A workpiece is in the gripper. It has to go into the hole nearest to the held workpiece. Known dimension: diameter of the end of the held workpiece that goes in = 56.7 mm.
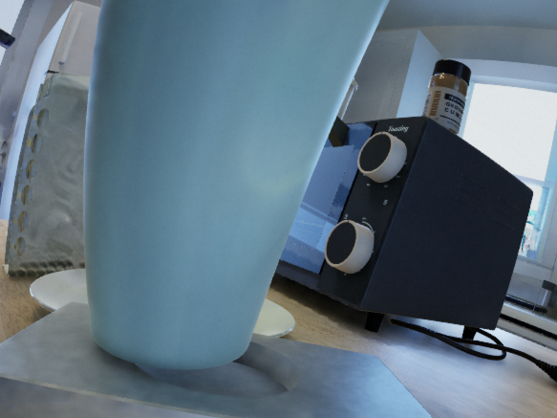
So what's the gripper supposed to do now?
Tilt the workpiece's rear end 6° away from the camera, pivoting on its lower end. Shift the workpiece 16 mm right and 6 mm toward the camera. Then push it straight in.
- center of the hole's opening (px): [215, 357]
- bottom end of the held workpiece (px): [170, 332]
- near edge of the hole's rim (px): [216, 394]
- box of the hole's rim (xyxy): [128, 330, 300, 396]
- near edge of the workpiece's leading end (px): [159, 370]
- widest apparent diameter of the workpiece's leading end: 159 px
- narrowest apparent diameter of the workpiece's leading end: 65 px
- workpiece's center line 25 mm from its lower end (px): [179, 259]
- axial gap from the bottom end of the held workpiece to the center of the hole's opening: 4 mm
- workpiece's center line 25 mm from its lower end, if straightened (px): [182, 258]
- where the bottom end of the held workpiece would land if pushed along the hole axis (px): [168, 344]
